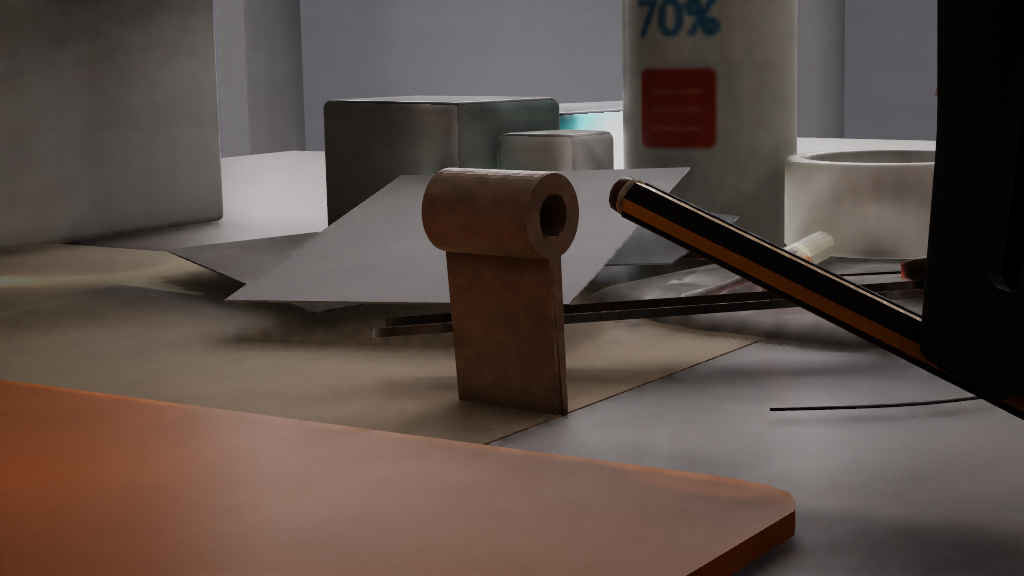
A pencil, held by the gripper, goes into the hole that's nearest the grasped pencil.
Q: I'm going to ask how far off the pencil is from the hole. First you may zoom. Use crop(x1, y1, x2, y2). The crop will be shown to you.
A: crop(440, 50, 770, 380)
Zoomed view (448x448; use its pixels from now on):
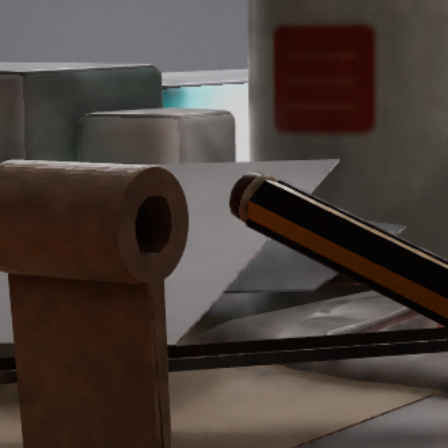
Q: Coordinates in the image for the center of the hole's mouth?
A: (153, 225)
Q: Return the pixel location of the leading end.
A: (240, 191)
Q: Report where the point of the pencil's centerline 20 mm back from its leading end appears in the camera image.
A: (361, 251)
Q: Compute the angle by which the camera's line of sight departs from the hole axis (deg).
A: 52
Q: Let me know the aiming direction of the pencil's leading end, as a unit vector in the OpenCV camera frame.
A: [-0.70, -0.40, 0.60]
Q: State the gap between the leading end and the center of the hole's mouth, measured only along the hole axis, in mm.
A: 13
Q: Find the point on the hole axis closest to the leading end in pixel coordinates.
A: (235, 230)
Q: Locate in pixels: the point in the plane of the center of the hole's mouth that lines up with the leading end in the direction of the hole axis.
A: (158, 187)
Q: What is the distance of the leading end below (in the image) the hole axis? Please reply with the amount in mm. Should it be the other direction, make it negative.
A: -5
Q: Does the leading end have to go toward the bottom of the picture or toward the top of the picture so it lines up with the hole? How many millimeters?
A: 5 mm down
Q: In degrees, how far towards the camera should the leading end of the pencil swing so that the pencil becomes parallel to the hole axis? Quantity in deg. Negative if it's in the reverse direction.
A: 2
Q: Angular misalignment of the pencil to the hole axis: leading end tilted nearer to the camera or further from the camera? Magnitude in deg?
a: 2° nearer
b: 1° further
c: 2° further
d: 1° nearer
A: c
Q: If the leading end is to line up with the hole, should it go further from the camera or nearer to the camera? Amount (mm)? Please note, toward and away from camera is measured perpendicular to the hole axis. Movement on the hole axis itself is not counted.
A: 1 mm nearer
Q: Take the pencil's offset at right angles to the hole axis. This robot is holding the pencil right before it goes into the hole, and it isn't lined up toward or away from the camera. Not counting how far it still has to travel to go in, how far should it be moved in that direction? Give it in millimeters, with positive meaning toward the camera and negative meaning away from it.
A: +1 mm
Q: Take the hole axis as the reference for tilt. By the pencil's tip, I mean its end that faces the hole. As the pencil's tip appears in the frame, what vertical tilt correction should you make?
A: Tip tilted down
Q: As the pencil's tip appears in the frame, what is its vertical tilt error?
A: Tip tilted up
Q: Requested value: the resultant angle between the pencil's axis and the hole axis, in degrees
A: 19
